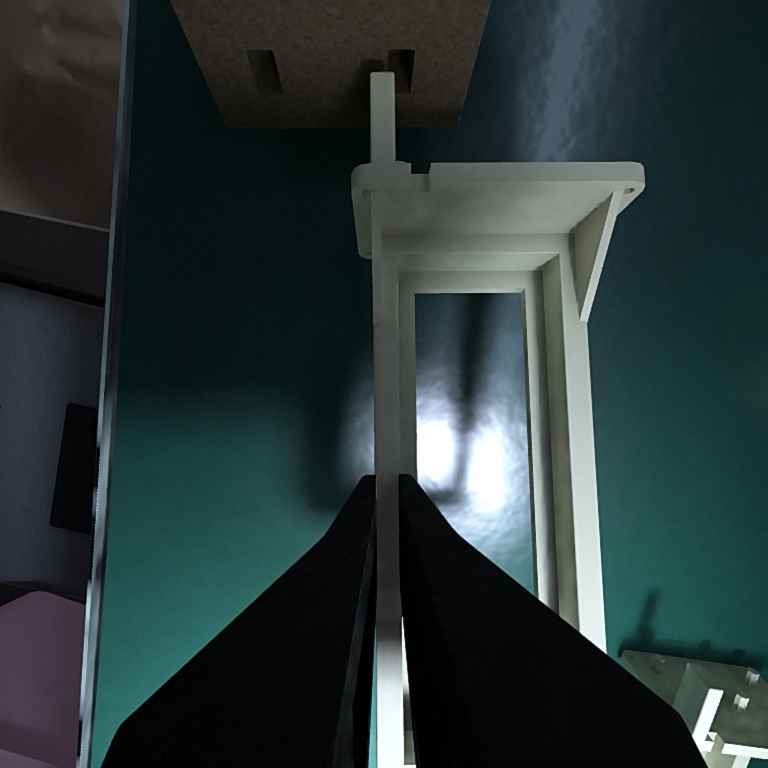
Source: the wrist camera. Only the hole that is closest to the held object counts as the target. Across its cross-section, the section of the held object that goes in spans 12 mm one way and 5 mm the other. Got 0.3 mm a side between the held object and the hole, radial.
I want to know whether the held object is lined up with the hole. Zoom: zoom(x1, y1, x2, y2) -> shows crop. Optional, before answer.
zoom(250, 0, 520, 270)
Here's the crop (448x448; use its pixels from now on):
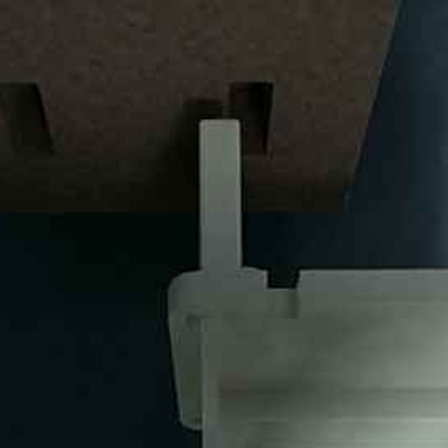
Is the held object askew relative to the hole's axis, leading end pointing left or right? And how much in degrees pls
1° right
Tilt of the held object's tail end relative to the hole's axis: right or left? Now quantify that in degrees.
1° left
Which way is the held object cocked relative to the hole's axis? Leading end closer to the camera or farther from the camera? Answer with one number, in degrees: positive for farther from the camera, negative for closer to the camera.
-1
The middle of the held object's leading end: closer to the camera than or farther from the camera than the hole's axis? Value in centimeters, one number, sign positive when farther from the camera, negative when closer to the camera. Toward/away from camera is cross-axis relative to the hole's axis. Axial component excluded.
-0.18
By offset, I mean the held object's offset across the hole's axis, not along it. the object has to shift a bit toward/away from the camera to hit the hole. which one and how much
away, 1.8 mm
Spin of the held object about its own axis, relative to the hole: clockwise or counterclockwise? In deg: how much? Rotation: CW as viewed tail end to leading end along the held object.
1° counterclockwise
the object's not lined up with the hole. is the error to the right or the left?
to the left
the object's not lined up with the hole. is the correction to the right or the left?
to the right
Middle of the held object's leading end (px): [219, 151]
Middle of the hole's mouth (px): [248, 120]
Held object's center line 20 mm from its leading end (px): [220, 297]
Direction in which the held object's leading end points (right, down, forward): [-0.01, -0.99, 0.12]
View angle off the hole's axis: 50°
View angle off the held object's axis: 52°
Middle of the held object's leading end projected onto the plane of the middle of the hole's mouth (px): [217, 112]
